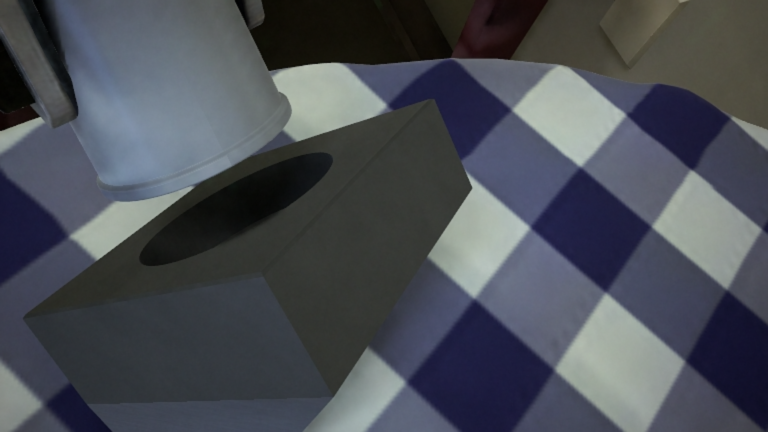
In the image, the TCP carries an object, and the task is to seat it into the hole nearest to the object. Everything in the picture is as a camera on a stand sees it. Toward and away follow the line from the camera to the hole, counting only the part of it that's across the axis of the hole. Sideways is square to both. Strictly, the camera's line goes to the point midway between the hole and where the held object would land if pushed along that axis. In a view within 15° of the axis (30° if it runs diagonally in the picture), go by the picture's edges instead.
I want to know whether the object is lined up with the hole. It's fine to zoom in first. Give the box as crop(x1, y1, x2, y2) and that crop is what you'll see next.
crop(10, 0, 370, 360)
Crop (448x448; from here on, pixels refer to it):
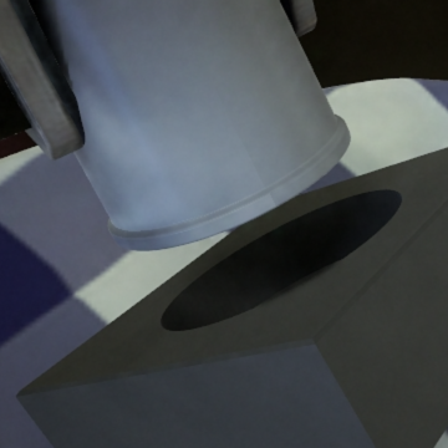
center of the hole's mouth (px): (282, 254)
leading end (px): (234, 182)
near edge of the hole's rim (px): (300, 284)
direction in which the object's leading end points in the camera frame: [0.32, 0.82, 0.47]
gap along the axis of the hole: 15 mm
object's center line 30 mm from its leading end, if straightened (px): (143, 24)
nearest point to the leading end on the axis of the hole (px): (240, 181)
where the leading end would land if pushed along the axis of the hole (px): (276, 254)
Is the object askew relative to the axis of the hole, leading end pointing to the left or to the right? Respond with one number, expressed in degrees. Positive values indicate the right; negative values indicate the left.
-3
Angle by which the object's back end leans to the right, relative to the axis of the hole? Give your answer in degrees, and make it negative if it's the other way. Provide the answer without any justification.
3
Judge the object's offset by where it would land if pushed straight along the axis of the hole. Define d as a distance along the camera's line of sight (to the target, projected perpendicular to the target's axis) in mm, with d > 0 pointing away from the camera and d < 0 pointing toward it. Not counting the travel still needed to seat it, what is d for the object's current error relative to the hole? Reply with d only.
3
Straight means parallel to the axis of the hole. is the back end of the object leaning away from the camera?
no
